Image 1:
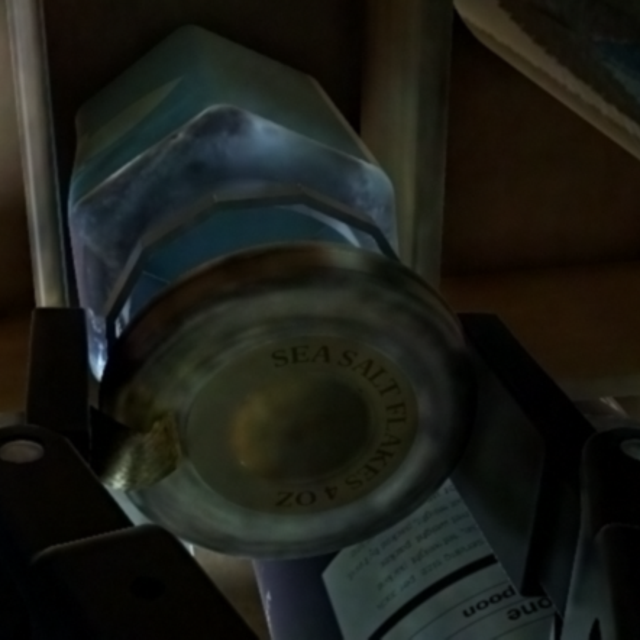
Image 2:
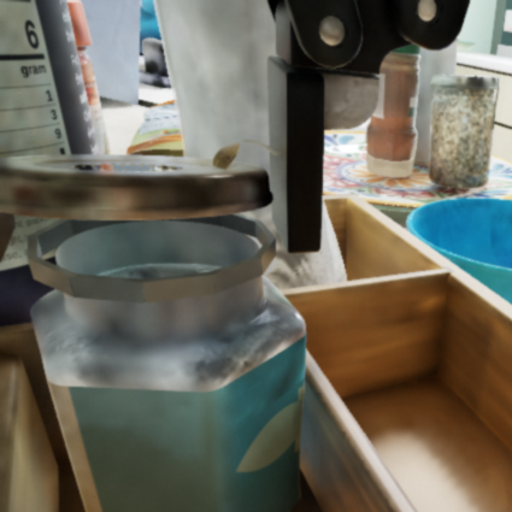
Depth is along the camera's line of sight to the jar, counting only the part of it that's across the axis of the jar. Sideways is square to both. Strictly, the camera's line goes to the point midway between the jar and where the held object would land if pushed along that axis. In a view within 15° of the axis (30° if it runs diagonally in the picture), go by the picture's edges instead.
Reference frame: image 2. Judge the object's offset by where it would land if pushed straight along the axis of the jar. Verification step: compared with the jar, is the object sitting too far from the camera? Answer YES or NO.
YES

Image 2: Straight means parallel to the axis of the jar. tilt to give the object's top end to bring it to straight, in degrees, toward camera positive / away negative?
+9°

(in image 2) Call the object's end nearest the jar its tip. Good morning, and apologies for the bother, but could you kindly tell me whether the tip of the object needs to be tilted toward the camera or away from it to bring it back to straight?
Away

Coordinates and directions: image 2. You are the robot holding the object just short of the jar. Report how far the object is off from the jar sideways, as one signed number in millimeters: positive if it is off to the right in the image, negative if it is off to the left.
-2 mm
